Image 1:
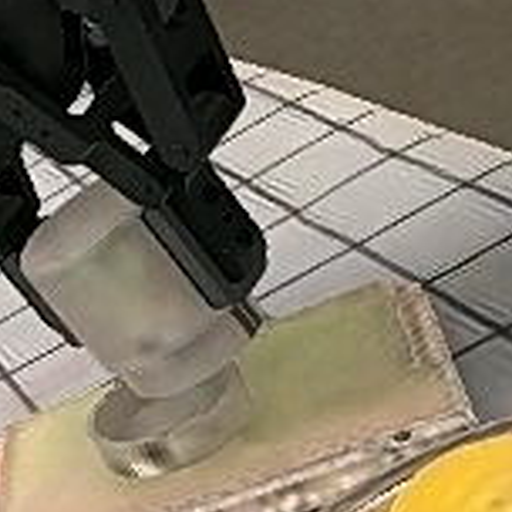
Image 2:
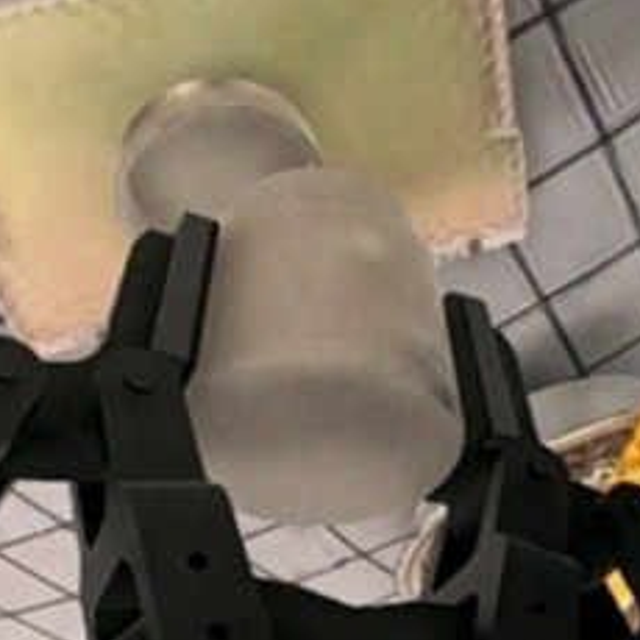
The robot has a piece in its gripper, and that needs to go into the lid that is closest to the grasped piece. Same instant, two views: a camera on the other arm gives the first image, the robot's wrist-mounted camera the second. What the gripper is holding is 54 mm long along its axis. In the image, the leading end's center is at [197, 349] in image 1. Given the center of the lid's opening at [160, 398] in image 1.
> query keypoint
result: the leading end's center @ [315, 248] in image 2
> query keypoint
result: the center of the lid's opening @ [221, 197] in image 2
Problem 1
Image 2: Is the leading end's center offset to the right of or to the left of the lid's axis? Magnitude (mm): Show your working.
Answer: Leading end at [315, 248], lid at [221, 197]
Gap along the axis ≈ 14.8 mm
Pushed straight in, it lands at [304, 207]
Its miss has a component of 79.4 px to the right
Scale that way ≈ 4.53 px/mm
Offset = 79.4 / 4.53 = 17.5 mm
So: Right, 17.5 mm
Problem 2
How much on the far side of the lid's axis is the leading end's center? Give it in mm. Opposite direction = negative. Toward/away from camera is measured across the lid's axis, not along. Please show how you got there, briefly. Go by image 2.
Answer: Image 2: leading end at [315, 248], lid at [221, 197]
Image 1: leading end at [197, 349], lid at [160, 398]
Let g be the gap along the axis, d the offset away from image 2's camera, and s the offset to the right in image 2
s ≈ 17.5 mm
In image 2 it looks 13.1 mm out along the axis: 0.58 g + 0.81 d - 0.07 s = 13.1
In image 1 it looks 8.1 mm out along the axis: 0.89 g - 0.44 d - 0.11 s = 8.1
Solving: g = 14.8 mm, d = 7.1 mm
So: 7.1
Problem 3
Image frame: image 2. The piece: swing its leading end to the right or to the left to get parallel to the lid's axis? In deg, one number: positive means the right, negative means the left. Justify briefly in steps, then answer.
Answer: Leading end at [315, 248]
50 mm back along its center line: [316, 440]
If it were straight, that would be at [369, 434]
The difference has a component of 53.2 px to the left
At about 6.19 px/mm, that's 53.2 / 6.19 = 8.6 mm
Its tail end leans asin(8.6 / 50) = 10° that way, so its leading end points to the right
So: -10
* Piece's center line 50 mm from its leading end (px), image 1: [94, 224]
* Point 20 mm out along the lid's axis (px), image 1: [131, 346]
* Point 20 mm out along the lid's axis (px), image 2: [229, 255]
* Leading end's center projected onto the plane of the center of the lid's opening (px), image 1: [218, 389]
